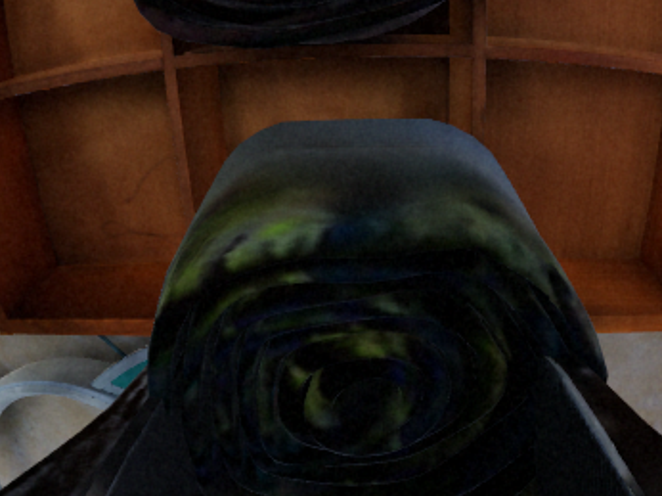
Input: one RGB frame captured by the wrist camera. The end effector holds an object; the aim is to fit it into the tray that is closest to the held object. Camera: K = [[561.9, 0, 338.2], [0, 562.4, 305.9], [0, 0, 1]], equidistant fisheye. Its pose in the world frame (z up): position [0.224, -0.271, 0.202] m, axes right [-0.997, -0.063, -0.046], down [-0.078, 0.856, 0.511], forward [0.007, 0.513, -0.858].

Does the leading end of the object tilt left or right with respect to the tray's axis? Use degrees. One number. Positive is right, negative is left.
-1
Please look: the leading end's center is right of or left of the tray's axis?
right
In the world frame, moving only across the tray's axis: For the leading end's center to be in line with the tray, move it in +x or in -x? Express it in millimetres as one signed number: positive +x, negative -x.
12
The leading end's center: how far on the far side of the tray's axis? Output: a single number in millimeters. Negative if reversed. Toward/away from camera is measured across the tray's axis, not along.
10
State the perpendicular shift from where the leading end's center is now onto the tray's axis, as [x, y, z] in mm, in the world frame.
[11.7, -10.5, 0.0]
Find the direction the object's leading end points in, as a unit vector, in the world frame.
[0.02, -0.08, -1.00]
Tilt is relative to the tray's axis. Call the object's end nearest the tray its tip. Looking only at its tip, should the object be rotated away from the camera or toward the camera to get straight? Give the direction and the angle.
Away from the camera, 5°
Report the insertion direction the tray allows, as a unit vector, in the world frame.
[0.00, 0.00, -1.00]
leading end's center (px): [365, 260]
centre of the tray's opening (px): [328, 198]
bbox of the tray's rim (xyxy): [175, 55, 474, 320]
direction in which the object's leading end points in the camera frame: [0.03, -0.58, 0.81]
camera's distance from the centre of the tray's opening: 16.2 cm
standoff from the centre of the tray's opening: 17 mm
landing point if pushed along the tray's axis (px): [366, 235]
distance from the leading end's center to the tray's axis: 16 mm
